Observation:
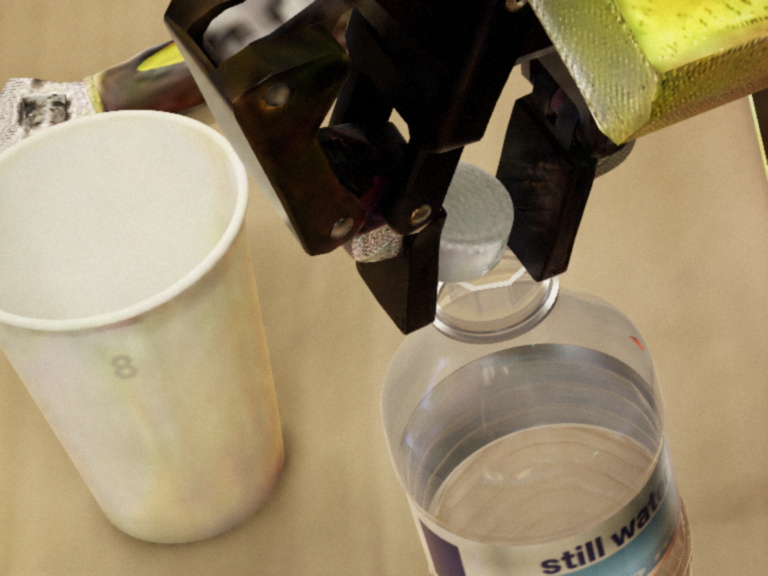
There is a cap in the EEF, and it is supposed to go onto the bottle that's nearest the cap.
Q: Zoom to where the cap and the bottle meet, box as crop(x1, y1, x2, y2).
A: crop(300, 170, 580, 450)
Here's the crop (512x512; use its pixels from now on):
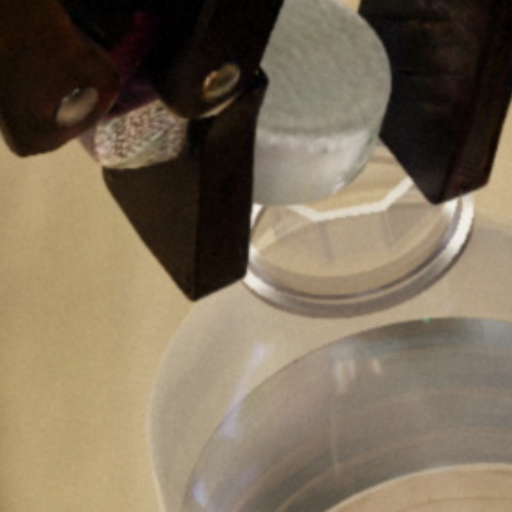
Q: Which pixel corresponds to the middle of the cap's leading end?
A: [265, 119]
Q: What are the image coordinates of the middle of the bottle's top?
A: [345, 156]
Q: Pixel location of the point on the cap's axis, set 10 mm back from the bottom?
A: [274, 63]
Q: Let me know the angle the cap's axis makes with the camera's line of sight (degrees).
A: 40
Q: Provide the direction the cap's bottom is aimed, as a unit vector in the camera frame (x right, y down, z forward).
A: [-0.09, 0.62, 0.78]
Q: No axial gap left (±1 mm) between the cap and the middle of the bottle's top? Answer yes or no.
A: no
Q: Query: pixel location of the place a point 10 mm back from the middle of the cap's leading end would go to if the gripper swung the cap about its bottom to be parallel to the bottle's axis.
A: [248, 56]
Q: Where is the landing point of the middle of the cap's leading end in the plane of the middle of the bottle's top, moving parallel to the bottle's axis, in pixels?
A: [284, 191]
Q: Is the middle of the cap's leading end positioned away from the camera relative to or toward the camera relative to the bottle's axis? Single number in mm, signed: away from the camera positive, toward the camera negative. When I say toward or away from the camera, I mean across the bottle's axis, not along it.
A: -3.1
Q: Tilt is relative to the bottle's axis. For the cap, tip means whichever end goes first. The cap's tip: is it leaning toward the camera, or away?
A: away
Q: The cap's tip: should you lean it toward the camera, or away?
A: toward
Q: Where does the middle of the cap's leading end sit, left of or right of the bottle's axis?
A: left
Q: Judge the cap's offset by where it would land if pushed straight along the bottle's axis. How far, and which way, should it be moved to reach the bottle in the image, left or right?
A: 7.9 mm right
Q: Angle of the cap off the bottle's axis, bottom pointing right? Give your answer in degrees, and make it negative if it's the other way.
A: -16
